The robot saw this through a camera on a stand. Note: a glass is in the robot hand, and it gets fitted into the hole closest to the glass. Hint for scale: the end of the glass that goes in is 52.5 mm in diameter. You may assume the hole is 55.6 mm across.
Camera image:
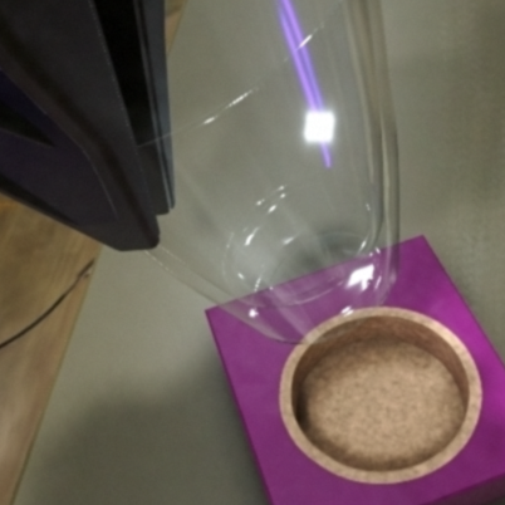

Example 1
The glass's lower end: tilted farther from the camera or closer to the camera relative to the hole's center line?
Closer
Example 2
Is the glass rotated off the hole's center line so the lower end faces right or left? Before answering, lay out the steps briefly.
Lower end at x=323, y=279
50 mm back along its center line: x=239, y=134
If it were straight, that would be at x=306, y=128
The difference has a component of 69.1 px left
At about 4.63 px/mm, that's 69.1 / 4.63 = 14.9 mm
Its top leans asin(14.9 / 50) = 17° that way, so its lower end points right
Final answer: Right
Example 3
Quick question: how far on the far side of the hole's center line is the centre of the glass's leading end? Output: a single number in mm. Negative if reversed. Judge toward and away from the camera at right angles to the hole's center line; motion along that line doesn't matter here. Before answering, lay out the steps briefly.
Lower end at x=323, y=279, hole at x=378, y=388
Gap along the axis ≈ 32.9 mm
Pushed straight in, it lands at x=331, y=343
Its miss has a component of 47.7 px farther from the camera
Scale that way ≈ 2.67 px/mm
Offset = 47.7 / 2.67 = 17.9 mm
Final answer: 17.9
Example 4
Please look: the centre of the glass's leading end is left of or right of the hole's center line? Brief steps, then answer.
Lower end at x=323, y=279, hole at x=378, y=388
Gap along the axis ≈ 32.9 mm
Pushed straight in, it lands at x=331, y=343
Its miss has a component of 44.6 px left
Scale that way ≈ 3.12 px/mm
Offset = 44.6 / 3.12 = 14.3 mm
Final answer: Left
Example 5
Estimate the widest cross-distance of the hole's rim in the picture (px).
179 px
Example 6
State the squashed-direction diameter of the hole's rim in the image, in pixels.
155 px
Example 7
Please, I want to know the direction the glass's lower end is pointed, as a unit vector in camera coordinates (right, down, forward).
[0.38, 0.50, 0.78]
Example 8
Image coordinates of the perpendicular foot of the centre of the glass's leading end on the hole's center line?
x=379, y=328
